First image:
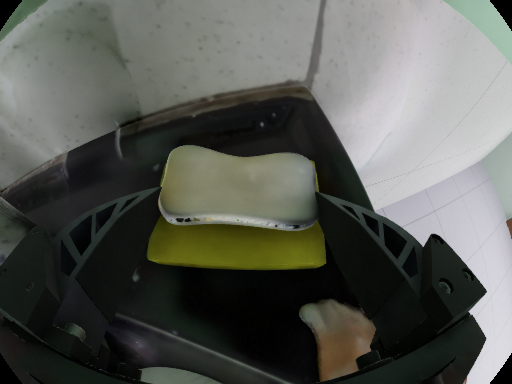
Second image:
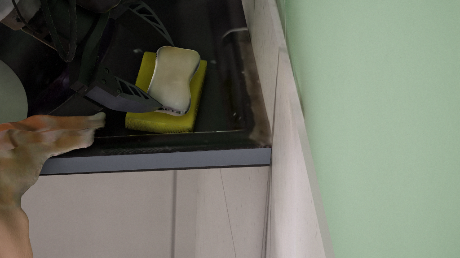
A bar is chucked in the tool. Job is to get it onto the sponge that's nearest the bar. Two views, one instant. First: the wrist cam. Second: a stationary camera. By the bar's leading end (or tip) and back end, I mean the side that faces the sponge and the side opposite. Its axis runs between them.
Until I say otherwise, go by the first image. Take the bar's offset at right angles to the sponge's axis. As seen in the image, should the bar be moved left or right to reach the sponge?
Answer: Left

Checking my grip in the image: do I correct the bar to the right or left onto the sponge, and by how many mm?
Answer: Left, 5.3 mm

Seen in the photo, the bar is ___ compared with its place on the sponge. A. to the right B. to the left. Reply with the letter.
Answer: A

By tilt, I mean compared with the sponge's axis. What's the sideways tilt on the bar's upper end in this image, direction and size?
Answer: Right, 6°

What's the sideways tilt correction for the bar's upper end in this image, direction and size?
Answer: Left, 6°

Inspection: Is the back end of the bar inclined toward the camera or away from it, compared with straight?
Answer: The back end is inclined 3° away from the camera.

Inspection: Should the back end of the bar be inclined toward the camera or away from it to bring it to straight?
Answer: The back end should be inclined 3° toward the camera.

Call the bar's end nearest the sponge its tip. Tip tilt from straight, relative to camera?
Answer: 3° toward the camera.

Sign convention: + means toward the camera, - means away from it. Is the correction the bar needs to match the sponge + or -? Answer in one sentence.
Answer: The correction is +.
